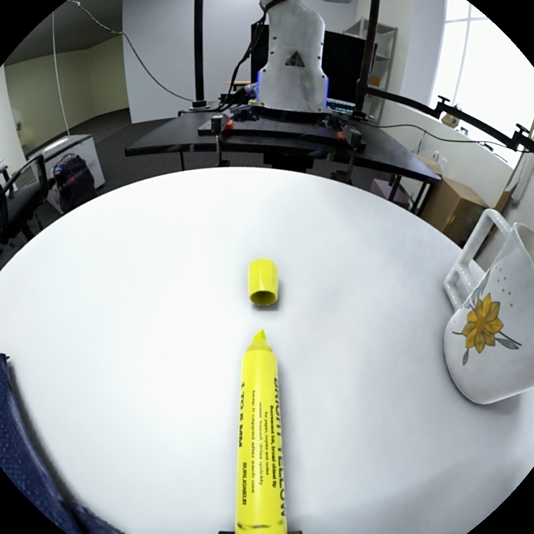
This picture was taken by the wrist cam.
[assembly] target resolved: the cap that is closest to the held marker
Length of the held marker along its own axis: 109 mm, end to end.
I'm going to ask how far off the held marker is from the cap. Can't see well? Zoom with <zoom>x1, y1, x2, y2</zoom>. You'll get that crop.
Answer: <zoom>190, 260, 360, 430</zoom>
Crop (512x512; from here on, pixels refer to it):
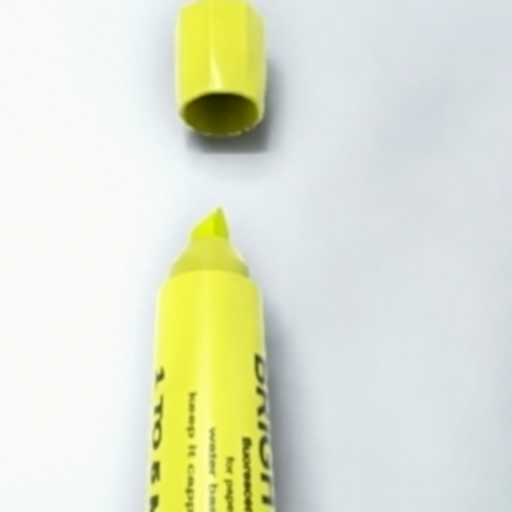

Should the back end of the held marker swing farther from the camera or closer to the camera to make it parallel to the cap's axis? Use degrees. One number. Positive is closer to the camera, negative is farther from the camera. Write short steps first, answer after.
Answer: If it were straight, the held marker would be seen about 64° from end-on
It's seen about 55° from end-on
Its back end leans 64 - 55 = 9° closer to the camera, so its leading end points farther from the camera
So: -9

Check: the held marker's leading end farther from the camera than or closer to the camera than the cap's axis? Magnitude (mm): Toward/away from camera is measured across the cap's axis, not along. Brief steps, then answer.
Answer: Leading end at (212, 211), cap at (220, 114)
Gap along the axis ≈ 22.9 mm
Pushed straight in, it lands at (210, 101)
Its miss has a component of 13.4 px closer to the camera
Scale that way ≈ 3.01 px/mm
Offset = 13.4 / 3.01 = 4.5 mm
So: closer, 4.5 mm

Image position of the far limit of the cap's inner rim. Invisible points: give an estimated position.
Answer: (221, 135)

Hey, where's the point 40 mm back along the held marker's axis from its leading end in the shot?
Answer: (213, 442)

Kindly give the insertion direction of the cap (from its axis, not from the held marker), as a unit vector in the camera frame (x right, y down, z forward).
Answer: [-0.03, -0.74, 0.67]

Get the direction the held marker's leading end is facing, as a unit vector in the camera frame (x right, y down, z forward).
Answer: [-0.02, -0.63, 0.78]

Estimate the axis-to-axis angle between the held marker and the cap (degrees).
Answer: 9 degrees
